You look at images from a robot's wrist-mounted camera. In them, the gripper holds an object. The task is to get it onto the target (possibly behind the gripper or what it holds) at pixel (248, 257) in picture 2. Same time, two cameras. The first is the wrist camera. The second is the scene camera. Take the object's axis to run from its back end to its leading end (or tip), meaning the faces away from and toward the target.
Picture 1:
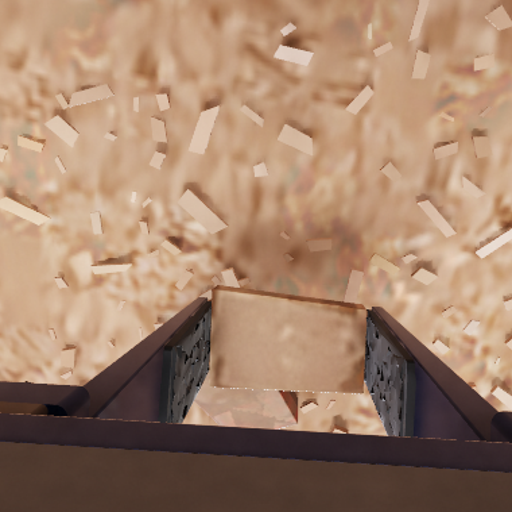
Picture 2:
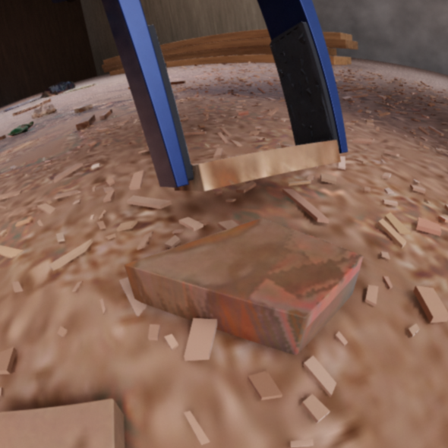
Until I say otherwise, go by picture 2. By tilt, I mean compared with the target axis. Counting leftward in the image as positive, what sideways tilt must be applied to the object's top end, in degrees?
-9.7°
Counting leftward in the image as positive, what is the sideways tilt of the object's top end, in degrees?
9.7°
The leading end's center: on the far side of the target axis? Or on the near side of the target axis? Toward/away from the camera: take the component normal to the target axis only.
far side
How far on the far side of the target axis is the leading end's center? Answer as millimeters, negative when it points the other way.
+41
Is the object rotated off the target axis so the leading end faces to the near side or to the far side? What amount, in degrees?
near side, 18.8 degrees
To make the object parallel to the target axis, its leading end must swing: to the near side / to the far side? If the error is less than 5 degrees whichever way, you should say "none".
far side
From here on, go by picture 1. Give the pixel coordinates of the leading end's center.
(288,334)
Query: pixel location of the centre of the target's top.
(229,392)
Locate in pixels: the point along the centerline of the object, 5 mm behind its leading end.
(288,338)
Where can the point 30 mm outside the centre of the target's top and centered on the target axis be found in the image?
(214,461)
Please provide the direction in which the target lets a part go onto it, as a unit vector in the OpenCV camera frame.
[0.05, -0.29, 0.95]
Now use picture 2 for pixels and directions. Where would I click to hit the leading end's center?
(257,174)
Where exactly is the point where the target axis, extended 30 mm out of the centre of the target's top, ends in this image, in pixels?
(244,144)
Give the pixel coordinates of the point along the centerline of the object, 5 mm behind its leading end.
(254,161)
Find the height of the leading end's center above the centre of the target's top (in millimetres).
6 mm
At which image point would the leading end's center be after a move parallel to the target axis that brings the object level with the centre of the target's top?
(257,189)
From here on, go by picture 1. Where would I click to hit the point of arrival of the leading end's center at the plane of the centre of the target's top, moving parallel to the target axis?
(288,324)
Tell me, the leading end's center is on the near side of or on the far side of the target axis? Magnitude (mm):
near side, 36 mm
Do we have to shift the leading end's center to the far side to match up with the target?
yes
